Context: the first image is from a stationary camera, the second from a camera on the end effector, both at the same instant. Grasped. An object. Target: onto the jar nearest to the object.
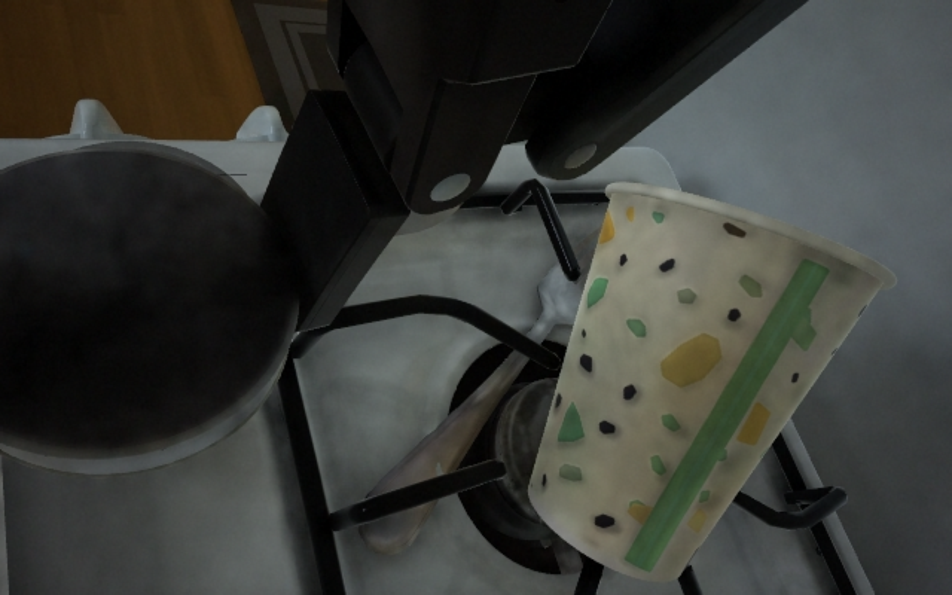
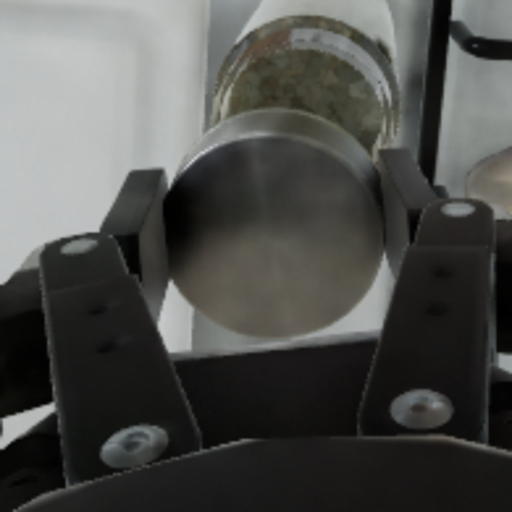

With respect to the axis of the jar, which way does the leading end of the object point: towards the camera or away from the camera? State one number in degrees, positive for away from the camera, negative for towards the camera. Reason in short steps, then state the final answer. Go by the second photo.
If it were straight, the object would be seen about 27° from end-on
It's seen about 26° from end-on
Its tail end leans 27 - 26 = 1° towards the camera, so its leading end points away from the camera
Answer: 1
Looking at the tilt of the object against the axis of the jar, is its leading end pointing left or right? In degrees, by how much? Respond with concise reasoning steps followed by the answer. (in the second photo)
Leading end at (279, 208)
10 mm back along its center line: (273, 230)
If it were straight, that would be at (273, 231)
The difference has a component of 0.6 px left
At about 5.03 px/mm, that's 0.6 / 5.03 = 0.1 mm
Its tail end leans asin(0.1 / 10) = 1° that way, so its leading end points right
Answer: 1° right
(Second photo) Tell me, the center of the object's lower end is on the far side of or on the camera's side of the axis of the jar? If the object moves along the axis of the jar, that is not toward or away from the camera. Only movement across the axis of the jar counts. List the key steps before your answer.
The second photo: leading end at (279, 208), jar at (301, 128)
The first photo: leading end at (133, 322), jar at (144, 235)
Let g be the gap along the axis, d the offset away from the second photo's camera, and s the offset to the right in the second photo
s ≈ -0.7 mm
In the second photo it looks 17.4 mm out along the axis: 0.36 g + 0.93 d + 0.01 s = 17.4
In the first photo it looks -13.1 mm out along the axis: 0.48 g - 0.87 d - 0.09 s = -13.1
Solving: g = 3.8 mm, d = 17.2 mm
Answer: Far side
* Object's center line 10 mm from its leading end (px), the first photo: (128, 296)
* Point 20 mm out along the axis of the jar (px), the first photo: (137, 165)
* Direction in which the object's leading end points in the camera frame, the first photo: [-0.42, 0.40, 0.81]
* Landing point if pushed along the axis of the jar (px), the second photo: (281, 200)
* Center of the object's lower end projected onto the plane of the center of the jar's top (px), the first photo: (135, 331)
